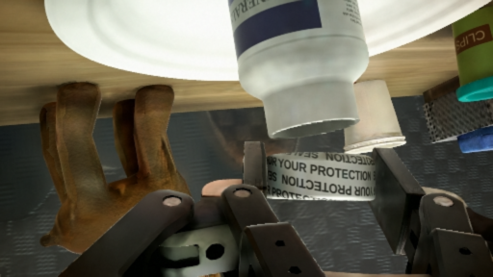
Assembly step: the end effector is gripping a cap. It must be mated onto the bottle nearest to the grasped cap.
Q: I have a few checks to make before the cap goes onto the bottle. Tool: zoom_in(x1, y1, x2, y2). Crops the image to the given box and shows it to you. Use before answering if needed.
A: zoom_in(240, 80, 420, 260)
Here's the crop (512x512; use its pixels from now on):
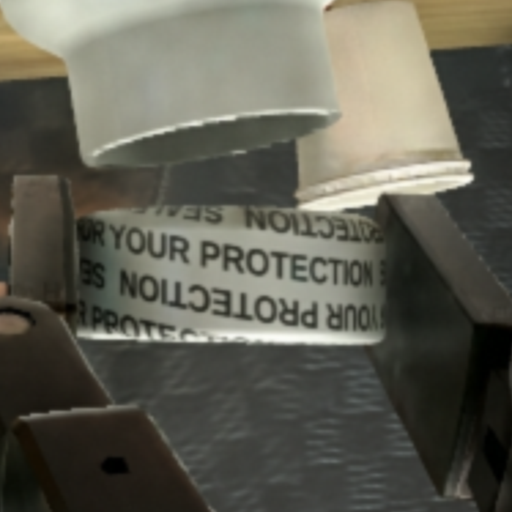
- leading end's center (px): [222, 219]
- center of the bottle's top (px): [210, 141]
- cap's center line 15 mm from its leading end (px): [222, 338]
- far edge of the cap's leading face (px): [224, 230]
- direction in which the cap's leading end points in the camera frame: [0.02, -0.99, 0.12]
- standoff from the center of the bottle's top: 9 mm
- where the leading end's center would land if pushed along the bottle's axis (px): [210, 148]
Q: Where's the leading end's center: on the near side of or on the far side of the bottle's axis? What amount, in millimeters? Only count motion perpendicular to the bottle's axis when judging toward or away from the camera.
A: Can't tell exactly from this view: probably between 4 mm to the far side and 14 mm to the far side. A closer look or another angle would help.
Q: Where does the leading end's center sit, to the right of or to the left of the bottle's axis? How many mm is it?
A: 0 mm
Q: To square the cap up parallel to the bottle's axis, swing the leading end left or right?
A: left
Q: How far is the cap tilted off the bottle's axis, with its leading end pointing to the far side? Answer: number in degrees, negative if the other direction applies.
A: 0
